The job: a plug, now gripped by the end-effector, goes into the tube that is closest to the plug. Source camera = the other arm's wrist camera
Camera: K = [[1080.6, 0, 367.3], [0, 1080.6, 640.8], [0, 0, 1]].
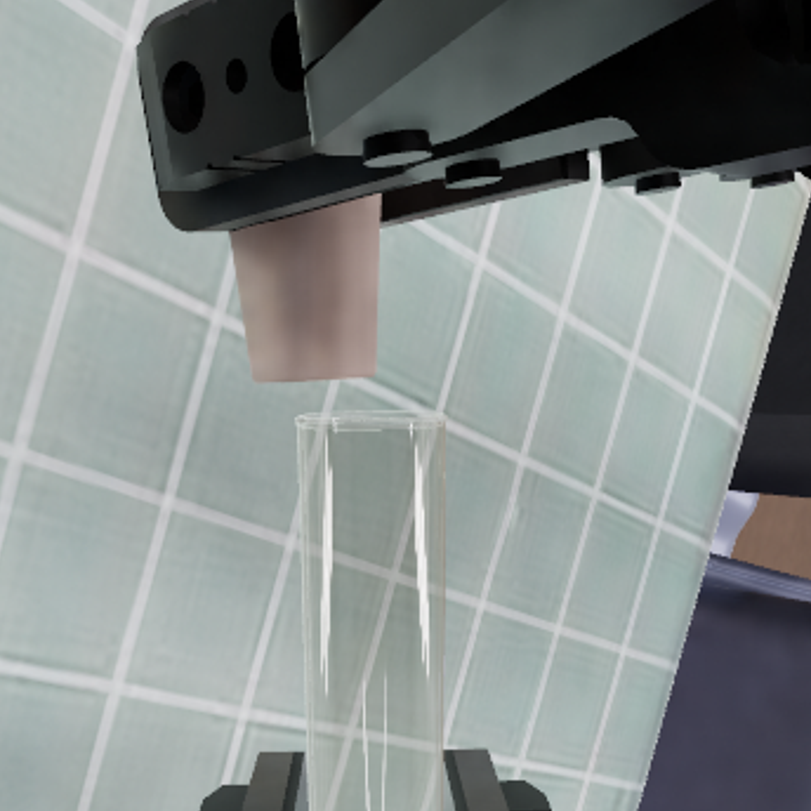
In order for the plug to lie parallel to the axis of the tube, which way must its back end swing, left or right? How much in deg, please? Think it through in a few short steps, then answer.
Leading end at (314, 380)
10 mm back along its center line: (309, 296)
If it were straight, that would be at (312, 296)
The difference has a component of 3.4 px left
At about 8.2 px/mm, that's 3.4 / 8.2 = 0.4 mm
Its back end leans asin(0.4 / 10) = 2° that way, so its leading end points right
Answer: right, 2°
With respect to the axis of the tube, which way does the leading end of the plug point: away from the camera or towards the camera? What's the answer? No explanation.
towards
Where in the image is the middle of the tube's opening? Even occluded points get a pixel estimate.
(371, 415)
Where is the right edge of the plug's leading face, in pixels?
(377, 377)
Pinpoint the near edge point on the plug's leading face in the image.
(312, 380)
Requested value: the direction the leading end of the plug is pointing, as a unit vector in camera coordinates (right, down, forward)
[0.06, 0.97, 0.23]
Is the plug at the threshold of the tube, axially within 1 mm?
no
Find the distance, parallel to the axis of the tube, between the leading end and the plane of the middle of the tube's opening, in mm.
4.5 mm
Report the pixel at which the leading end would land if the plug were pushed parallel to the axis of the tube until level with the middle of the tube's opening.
(315, 417)
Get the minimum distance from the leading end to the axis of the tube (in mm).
7.6 mm
